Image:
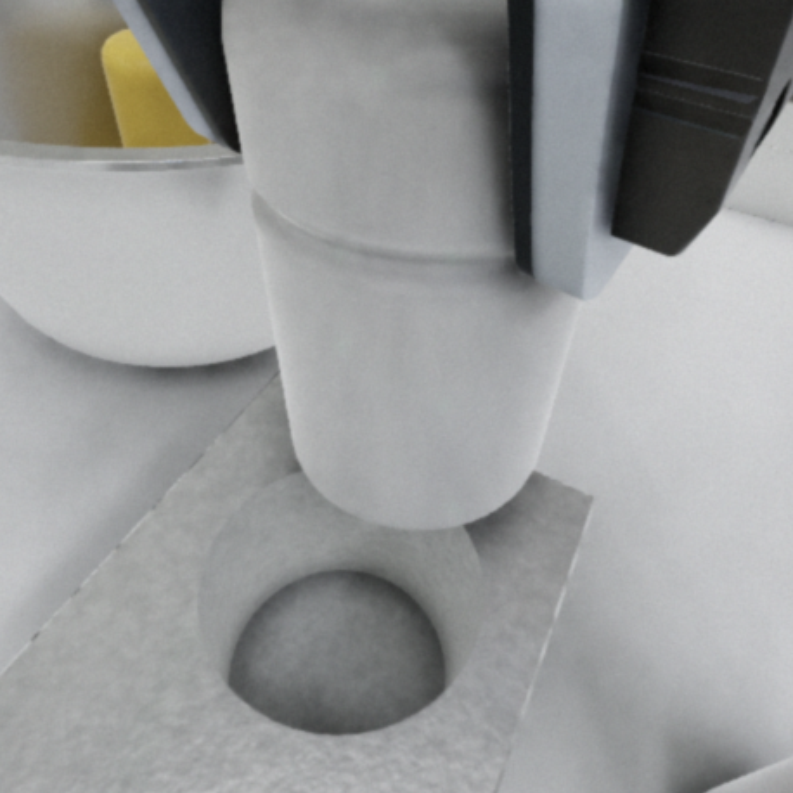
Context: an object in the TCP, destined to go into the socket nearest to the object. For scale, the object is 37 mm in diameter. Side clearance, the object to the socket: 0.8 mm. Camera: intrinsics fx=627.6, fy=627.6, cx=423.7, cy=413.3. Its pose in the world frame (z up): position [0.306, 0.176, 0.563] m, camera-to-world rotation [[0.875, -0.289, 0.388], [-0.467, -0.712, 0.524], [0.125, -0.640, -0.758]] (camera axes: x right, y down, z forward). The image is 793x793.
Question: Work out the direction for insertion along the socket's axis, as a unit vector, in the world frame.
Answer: [0.00, 0.00, -1.00]
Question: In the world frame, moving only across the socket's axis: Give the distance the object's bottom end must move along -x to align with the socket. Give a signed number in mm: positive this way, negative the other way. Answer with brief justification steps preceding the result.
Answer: Move right ≈ -7.2 mm, along [0.84, -0.54, 0.00]
Move to the far side ≈ -22.3 mm, along [0.54, 0.84, 0.00]
x: -7.2 × 0.84 + -22.3 × 0.54 = -18.1 mm
Answer: +18.1
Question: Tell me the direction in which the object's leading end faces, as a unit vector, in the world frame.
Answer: [0.05, -0.07, -1.00]
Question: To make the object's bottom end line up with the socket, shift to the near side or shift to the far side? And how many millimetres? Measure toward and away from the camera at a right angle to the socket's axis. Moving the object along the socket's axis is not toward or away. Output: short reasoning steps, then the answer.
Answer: Leading end at (416, 433), socket at (345, 580)
Gap along the axis ≈ 6.2 mm
Pushed straight in, it lands at (412, 457)
Its miss has a component of 130.5 px to the far side
Scale that way ≈ 5.85 px/mm
Offset = 130.5 / 5.85 = 22.3 mm
Answer: Near side, 22.3 mm
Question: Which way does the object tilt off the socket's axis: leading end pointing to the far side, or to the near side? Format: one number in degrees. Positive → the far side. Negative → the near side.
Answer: -2
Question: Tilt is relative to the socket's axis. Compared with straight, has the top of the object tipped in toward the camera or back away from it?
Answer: It has tipped 2 degrees back away from the camera.
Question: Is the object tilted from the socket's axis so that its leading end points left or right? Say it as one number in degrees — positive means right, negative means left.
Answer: +5
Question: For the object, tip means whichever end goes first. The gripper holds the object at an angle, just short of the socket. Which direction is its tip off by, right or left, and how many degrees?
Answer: Right, 5 degrees
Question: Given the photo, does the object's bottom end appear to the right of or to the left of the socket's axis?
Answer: Right
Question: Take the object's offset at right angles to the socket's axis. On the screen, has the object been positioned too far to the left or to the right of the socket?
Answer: It has been positioned too far to the right.
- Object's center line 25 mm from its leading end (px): (424, 302)
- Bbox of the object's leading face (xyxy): [298, 354, 534, 536]
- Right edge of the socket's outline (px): (484, 598)
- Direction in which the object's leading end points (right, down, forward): [-0.04, 0.67, 0.74]
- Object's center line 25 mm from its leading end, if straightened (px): (440, 308)
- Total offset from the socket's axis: 23.4 mm
